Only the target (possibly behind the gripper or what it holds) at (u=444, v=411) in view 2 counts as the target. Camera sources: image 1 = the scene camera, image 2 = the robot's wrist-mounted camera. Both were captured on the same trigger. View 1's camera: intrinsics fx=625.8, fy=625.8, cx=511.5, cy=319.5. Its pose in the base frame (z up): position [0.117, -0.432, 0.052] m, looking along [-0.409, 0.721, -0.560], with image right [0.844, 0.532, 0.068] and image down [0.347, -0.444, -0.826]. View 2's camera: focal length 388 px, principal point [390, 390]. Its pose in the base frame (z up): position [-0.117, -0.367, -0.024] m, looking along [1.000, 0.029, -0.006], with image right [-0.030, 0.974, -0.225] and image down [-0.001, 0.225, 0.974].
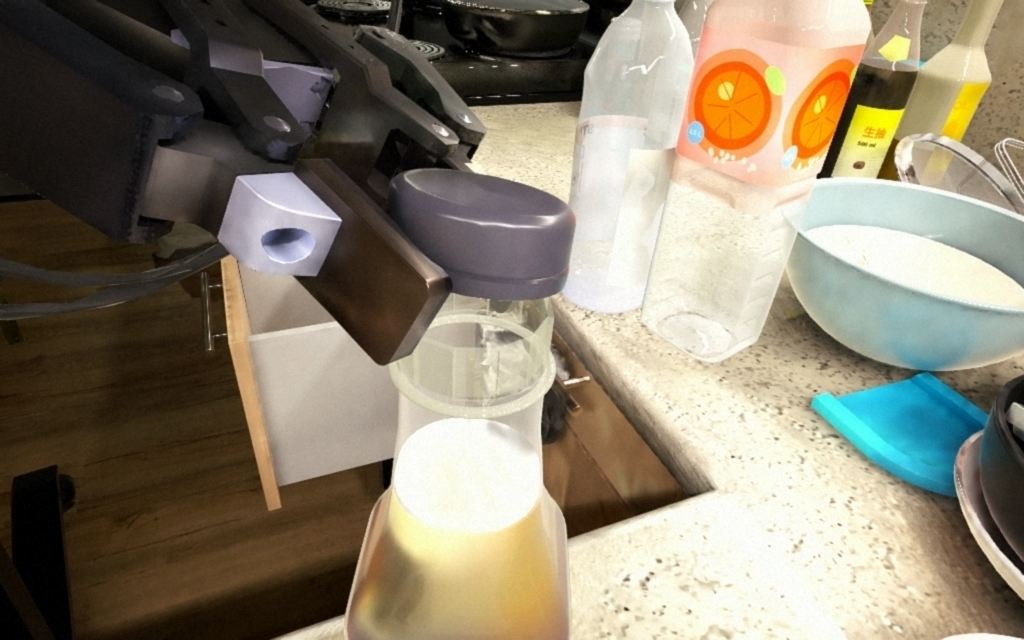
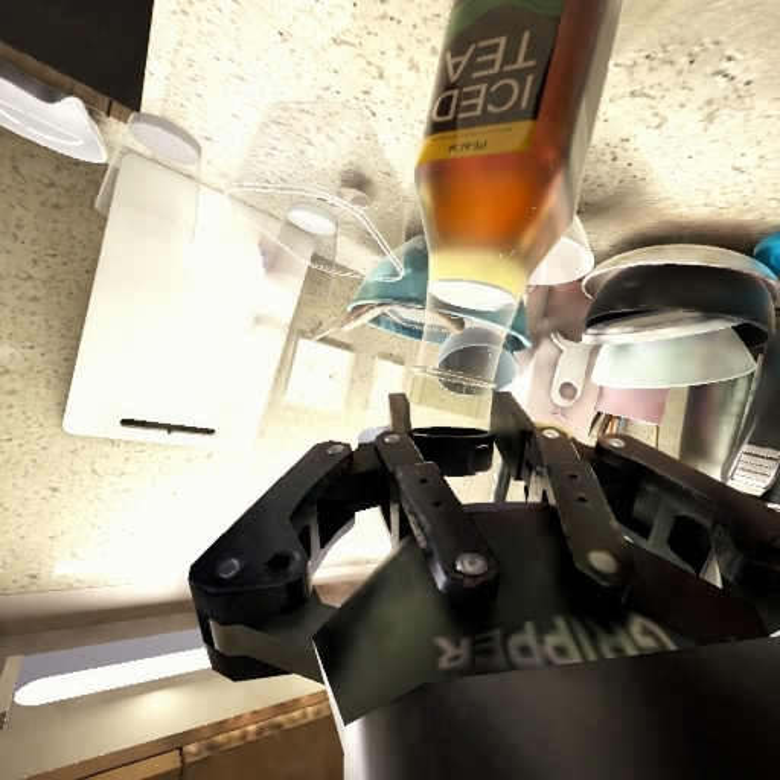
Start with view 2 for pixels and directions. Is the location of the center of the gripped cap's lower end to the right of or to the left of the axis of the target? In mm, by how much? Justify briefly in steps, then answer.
Leading end at [448, 431], target at [444, 411]
Gap along the axis ≈ 8.1 mm
Pushed straight on, it lands at [452, 413]
Its miss has a component of 7.8 px right
Scale that way ≈ 2.31 px/mm
Offset = 7.8 / 2.31 = 3.4 mm
Answer: 3.4 mm right
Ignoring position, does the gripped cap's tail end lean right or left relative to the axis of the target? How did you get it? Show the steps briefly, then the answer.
Leading end at [448, 431]
10 mm back along its center line: [448, 454]
If it were straight, that would be at [443, 453]
The difference has a component of 4.9 px right
At about 2.34 px/mm, that's 4.9 / 2.34 = 2.1 mm
Its tail end leans asin(2.1 / 10) = 12° that way, so its leading end points left
Answer: right
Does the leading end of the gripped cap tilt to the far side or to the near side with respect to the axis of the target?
near side
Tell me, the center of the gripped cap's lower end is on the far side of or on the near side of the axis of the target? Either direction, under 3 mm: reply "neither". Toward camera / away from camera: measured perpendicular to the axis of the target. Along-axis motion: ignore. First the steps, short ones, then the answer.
View 2: leading end at [448, 431], target at [444, 411]
View 1: leading end at [473, 263], target at [473, 304]
Let g be the gap along the axis, d the offset away from view 2's camera, and s the offset to the right in view 2
s ≈ 3.4 mm
In view 2 it looks 8.1 mm out along the axis: 1.0 g - 0.02 d = 8.1
In view 1 it looks -0.5 mm across the axis (right is positive): 0.92 d + 0.39 s = -0.5
Solving: g = 8.1 mm, d = -2.0 mm
Answer: neither
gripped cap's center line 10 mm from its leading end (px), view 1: [481, 218]
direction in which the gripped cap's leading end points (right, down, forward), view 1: [-0.19, 0.90, 0.39]
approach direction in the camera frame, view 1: [-0.07, 0.83, 0.56]
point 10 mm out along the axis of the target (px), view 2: [439, 433]
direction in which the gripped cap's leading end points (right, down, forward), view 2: [0.01, -1.00, -0.01]
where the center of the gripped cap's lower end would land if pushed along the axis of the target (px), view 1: [472, 295]
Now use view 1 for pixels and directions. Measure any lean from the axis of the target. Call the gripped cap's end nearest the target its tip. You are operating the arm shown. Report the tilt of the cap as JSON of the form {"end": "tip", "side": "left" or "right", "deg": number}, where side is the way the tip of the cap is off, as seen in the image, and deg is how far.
{"end": "tip", "side": "left", "deg": 7}
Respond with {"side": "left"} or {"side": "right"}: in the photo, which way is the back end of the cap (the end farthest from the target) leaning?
{"side": "right"}
